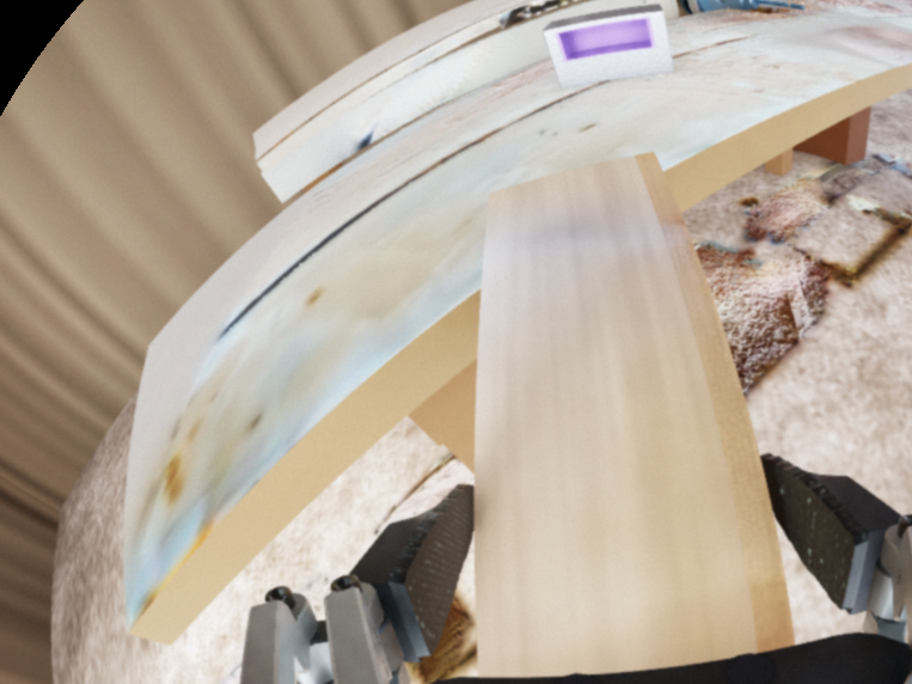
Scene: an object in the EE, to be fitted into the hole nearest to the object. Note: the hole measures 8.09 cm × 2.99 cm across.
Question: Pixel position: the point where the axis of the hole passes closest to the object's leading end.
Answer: (578, 147)
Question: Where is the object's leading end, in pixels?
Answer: (577, 193)
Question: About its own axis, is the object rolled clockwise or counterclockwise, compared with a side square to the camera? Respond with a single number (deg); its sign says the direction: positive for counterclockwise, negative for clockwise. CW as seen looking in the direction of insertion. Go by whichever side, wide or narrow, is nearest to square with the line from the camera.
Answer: 7
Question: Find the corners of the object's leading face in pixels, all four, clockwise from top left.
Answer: (488, 193), (654, 151), (661, 199), (509, 235)
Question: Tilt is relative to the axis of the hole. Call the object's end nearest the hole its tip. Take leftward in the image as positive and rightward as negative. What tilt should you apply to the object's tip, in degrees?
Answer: -10°
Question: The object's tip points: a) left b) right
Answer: a
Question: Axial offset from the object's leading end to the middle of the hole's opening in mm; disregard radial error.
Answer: Can't tell exactly from nearly end-on: probably 233 to 281 mm. A side view would settle it.
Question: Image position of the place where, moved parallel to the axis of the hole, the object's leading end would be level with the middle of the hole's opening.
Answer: (604, 62)
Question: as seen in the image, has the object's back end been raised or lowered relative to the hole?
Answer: it's been lowered.
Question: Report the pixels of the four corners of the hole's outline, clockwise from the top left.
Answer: (558, 33), (646, 18), (652, 47), (567, 60)
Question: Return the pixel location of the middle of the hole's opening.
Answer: (605, 39)
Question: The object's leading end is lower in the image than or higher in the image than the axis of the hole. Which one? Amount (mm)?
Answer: lower, 26 mm
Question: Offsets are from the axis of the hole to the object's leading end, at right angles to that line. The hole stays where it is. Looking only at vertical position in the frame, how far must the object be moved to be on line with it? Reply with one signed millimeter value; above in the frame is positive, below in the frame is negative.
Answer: +26 mm
